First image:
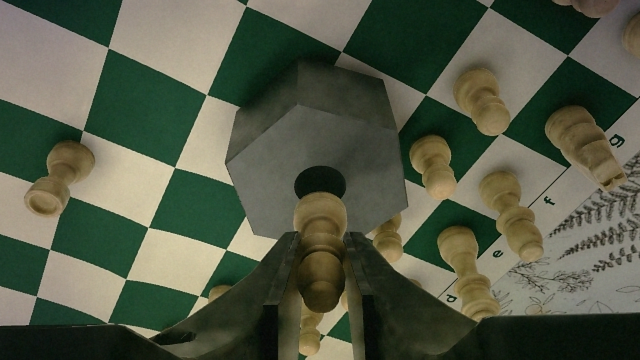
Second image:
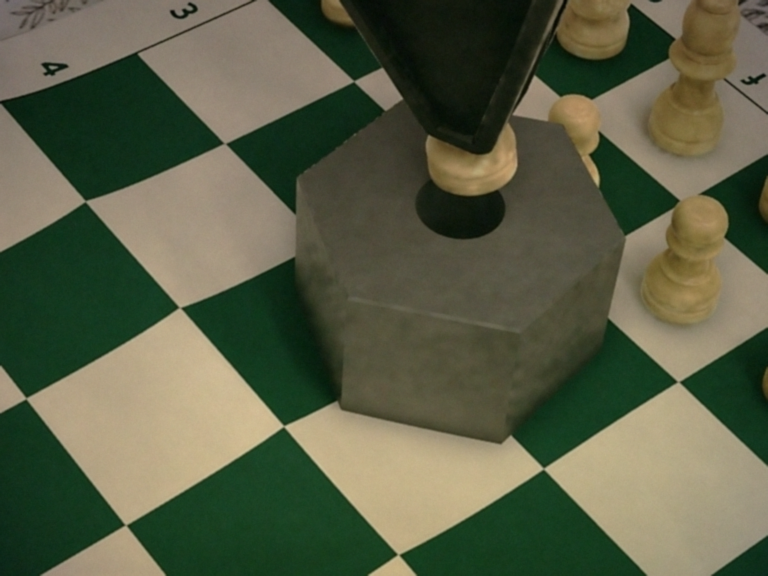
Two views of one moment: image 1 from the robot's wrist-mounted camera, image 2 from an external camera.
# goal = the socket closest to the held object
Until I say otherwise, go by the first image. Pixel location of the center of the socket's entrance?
(320, 186)

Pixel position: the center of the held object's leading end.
(320, 213)

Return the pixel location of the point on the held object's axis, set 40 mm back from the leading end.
(321, 295)

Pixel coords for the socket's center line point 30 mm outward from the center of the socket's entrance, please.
(322, 249)

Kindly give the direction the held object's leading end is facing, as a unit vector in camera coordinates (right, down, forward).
[-0.01, -0.46, 0.89]

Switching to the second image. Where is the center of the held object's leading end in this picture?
(472, 166)

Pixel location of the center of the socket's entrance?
(460, 205)

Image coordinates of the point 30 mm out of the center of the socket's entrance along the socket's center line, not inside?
(473, 94)

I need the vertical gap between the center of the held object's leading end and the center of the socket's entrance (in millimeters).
12.1 mm

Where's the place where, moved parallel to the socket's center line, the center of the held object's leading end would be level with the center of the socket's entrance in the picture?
(467, 209)

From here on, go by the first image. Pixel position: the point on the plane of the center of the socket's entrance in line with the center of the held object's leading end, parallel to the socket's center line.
(319, 190)

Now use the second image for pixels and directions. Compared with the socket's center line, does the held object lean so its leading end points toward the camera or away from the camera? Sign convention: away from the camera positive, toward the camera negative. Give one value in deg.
-2

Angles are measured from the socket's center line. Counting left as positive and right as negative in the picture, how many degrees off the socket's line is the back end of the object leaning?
9°

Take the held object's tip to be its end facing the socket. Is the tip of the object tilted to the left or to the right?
The tip is tilted to the right.

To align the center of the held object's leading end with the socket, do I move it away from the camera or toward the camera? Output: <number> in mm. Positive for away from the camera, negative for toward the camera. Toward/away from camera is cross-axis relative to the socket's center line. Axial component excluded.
0.8

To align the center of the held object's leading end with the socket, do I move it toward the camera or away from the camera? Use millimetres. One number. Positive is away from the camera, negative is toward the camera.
0.8
